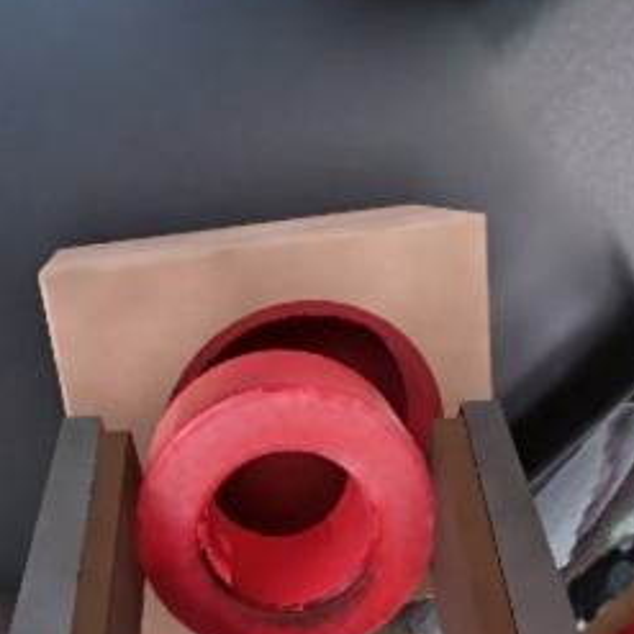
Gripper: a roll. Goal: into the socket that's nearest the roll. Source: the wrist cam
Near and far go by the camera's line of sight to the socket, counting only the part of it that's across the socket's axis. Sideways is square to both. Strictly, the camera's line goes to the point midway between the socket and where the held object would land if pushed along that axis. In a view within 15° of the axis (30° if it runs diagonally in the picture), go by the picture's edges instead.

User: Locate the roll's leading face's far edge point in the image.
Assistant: (334, 573)
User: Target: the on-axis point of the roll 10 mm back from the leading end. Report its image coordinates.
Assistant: (285, 509)
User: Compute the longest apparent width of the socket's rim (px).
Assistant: 263
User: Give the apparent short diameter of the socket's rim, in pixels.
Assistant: 240
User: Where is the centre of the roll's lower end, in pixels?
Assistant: (278, 473)
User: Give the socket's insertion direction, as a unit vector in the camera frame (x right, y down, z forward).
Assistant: [-0.19, -0.26, 0.95]
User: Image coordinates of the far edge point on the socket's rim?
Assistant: (361, 544)
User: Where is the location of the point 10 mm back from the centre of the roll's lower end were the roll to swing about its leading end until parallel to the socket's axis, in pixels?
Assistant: (295, 508)
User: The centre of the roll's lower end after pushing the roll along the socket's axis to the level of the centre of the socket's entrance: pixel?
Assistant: (268, 452)
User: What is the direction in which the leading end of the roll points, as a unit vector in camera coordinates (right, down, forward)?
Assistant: [-0.07, -0.27, 0.96]
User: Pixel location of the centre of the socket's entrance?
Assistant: (306, 444)
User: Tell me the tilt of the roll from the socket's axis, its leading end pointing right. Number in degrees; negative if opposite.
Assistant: 6
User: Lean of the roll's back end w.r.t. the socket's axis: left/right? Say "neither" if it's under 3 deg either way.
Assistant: Left
